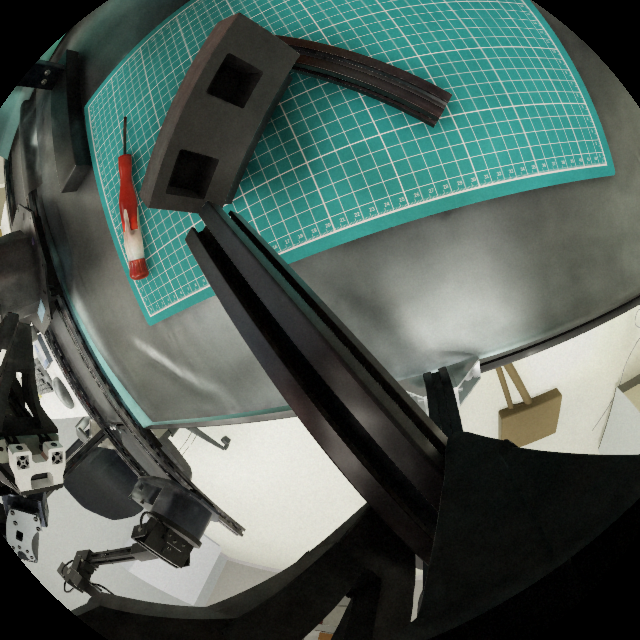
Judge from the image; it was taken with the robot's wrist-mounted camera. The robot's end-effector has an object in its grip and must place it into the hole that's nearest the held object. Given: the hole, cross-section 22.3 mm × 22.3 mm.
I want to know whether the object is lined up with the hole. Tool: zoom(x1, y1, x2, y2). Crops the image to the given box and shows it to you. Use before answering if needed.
zoom(120, 120, 350, 350)
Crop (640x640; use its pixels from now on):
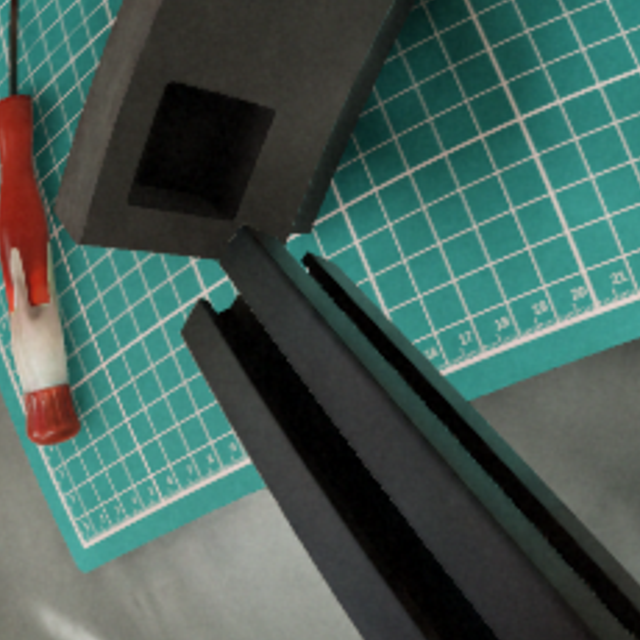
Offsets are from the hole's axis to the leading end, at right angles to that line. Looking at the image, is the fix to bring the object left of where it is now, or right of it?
The fix is to bring it right.
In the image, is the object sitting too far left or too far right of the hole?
Left
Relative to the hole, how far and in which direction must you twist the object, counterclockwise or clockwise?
Twist it 10° counterclockwise.
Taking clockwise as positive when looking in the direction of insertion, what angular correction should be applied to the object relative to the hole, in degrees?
-10°
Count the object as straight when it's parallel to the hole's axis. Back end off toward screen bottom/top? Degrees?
Toward screen bottom, 2°
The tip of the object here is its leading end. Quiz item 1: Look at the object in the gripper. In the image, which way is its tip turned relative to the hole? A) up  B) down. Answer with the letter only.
A
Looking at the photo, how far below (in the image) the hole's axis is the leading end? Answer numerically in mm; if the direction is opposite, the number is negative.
16.3
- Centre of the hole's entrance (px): (202, 154)
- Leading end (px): (259, 298)
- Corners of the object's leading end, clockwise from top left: (241, 222), (339, 265), (277, 364), (178, 336)
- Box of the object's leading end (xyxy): [178, 222, 339, 364]
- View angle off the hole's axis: 25°
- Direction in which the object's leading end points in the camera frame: [-0.60, -0.68, 0.41]
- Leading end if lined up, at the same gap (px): (265, 194)
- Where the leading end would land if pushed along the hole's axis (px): (199, 244)
